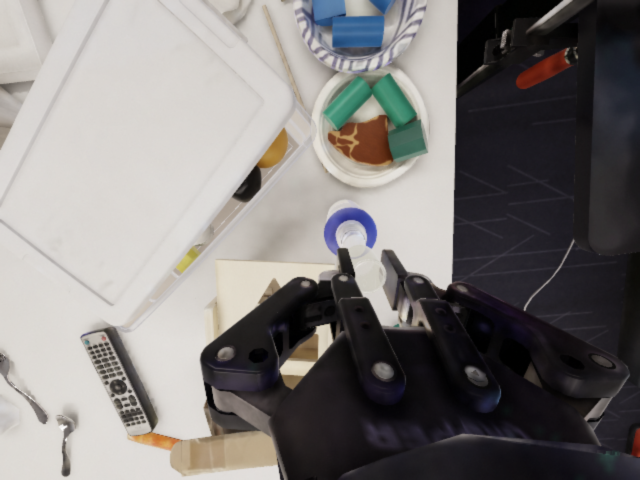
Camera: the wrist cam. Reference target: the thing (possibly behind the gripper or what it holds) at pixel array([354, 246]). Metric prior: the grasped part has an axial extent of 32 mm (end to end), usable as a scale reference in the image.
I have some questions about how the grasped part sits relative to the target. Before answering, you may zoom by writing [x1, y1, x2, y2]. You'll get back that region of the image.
[300, 210, 400, 310]
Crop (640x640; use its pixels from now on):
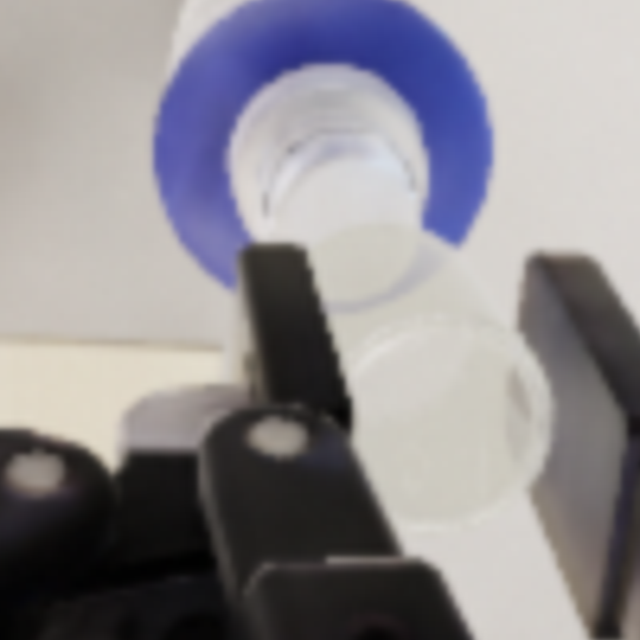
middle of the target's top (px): (347, 231)
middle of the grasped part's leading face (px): (379, 325)
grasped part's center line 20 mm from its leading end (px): (412, 384)
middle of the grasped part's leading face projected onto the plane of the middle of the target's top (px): (368, 294)

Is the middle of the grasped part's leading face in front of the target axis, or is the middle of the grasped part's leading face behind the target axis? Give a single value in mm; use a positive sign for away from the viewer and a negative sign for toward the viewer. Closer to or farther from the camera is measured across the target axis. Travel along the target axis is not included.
+8.3

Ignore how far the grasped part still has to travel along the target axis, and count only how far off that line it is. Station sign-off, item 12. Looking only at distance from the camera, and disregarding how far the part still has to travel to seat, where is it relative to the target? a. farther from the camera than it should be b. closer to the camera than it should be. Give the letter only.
a

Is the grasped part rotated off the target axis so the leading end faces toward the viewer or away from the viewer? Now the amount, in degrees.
2 degrees toward
